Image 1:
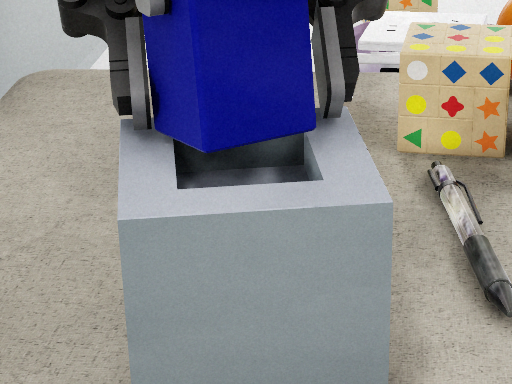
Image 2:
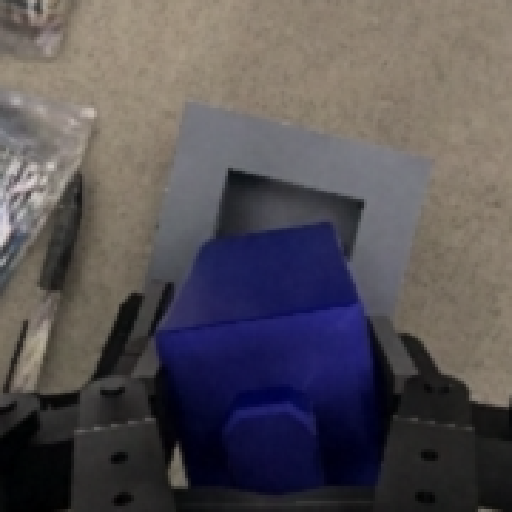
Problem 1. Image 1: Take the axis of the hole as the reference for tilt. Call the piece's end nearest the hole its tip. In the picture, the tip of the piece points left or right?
right

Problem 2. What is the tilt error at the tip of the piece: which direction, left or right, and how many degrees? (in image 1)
Right, 2.7°

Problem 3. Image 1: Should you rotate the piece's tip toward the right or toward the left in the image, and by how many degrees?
Toward the left, 2.7°

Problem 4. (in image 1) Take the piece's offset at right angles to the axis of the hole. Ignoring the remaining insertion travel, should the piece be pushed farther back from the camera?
No.

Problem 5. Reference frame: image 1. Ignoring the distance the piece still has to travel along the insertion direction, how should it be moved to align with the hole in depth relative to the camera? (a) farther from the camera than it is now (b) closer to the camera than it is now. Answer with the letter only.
b

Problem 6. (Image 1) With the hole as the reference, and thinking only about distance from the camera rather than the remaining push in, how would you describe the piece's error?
Further from the camera than the target

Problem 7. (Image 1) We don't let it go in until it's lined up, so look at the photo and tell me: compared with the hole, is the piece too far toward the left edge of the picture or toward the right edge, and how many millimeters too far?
Toward the left edge, 3.3 mm

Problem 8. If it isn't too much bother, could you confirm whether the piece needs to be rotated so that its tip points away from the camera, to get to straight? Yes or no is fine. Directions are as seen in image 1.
Yes

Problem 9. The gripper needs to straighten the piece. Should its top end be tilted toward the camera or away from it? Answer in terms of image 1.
toward

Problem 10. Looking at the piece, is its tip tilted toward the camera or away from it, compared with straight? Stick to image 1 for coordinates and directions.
toward
